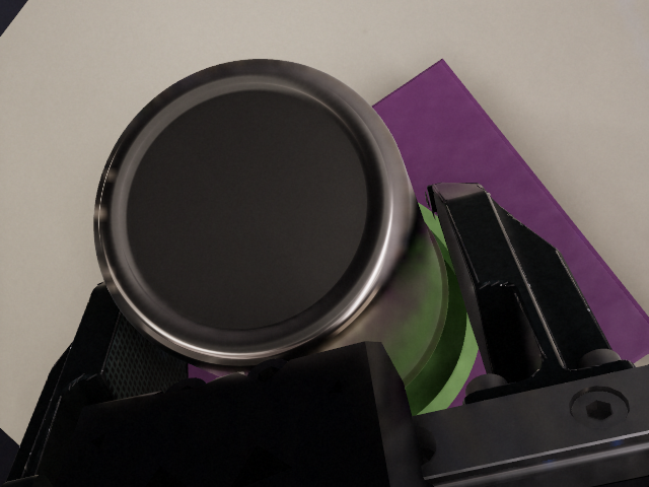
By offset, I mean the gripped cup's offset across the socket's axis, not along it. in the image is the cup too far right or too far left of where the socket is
too far left

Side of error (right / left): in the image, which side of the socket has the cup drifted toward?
Left

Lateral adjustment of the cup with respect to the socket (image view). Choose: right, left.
Right

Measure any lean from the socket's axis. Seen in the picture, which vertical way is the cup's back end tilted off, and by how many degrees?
Down, 1.8°

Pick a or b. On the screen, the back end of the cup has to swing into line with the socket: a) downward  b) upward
b

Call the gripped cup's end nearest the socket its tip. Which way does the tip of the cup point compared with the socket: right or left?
Left

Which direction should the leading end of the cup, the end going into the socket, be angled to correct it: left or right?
right

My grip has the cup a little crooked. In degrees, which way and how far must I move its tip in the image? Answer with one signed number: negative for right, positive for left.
-2.8°

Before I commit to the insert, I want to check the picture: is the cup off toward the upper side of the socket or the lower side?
It's off toward the upper side in the picture.

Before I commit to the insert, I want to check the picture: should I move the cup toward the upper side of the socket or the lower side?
Move it toward the lower side in the picture.

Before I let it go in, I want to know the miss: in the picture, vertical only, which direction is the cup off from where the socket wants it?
Up
